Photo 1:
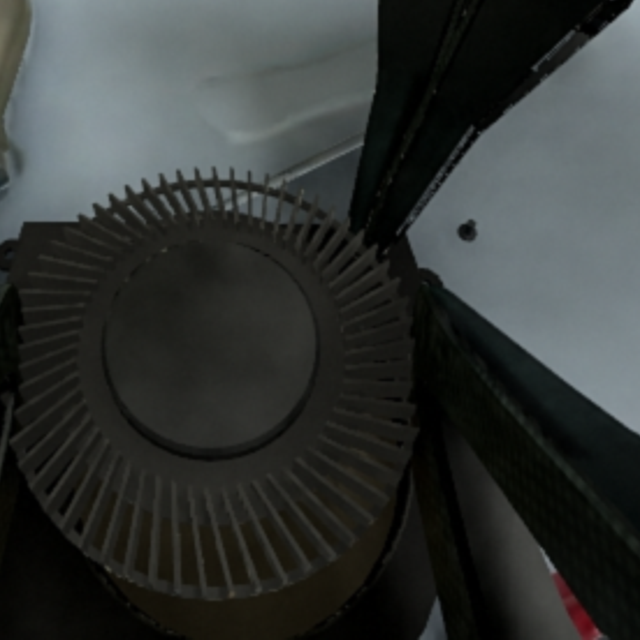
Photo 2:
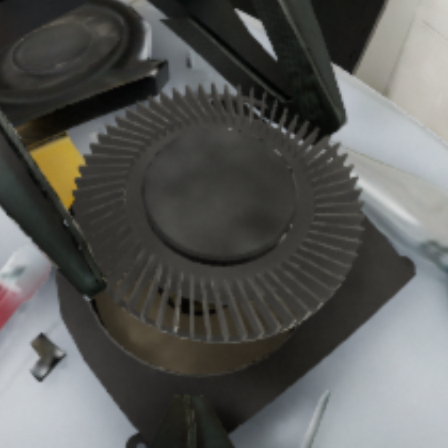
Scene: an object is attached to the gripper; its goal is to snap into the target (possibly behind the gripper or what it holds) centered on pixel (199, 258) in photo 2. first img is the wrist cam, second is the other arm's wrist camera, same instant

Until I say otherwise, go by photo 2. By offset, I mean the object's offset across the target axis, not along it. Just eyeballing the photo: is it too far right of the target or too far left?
It's too far right.
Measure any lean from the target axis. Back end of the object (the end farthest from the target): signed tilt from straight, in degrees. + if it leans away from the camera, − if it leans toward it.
-2°
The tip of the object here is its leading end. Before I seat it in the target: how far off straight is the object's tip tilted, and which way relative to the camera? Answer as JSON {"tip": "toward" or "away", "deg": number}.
{"tip": "away", "deg": 2}
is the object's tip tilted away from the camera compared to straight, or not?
yes
